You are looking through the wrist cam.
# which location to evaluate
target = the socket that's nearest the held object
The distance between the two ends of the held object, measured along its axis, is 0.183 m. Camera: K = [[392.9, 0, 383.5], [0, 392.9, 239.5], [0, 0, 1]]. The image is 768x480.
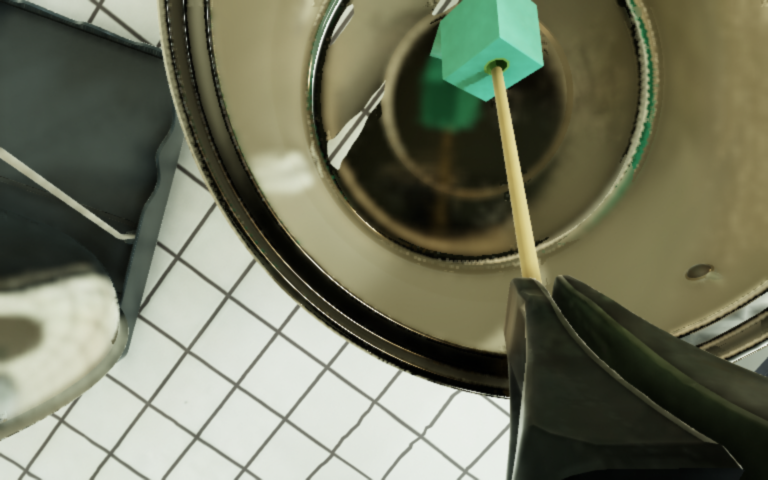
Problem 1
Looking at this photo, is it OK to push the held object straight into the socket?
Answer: Not yet. Tilt the held object's tail end 3.4° to the left and 9.8° away from the viewer, pivoting on its leading end. Then push it straight in.
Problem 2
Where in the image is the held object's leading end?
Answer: x=496, y=70
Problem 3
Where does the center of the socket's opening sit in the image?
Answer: x=496, y=66
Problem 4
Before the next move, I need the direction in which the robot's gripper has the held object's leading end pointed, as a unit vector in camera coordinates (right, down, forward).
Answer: [0.00, -0.90, 0.43]
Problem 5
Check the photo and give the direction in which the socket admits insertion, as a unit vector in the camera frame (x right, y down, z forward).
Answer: [0.00, -0.97, 0.26]
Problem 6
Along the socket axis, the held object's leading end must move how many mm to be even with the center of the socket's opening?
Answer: 2.1 mm
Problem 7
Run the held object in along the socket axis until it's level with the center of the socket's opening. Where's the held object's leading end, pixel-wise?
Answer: x=496, y=66
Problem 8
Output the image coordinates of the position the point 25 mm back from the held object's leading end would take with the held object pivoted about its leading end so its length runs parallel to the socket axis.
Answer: x=501, y=125
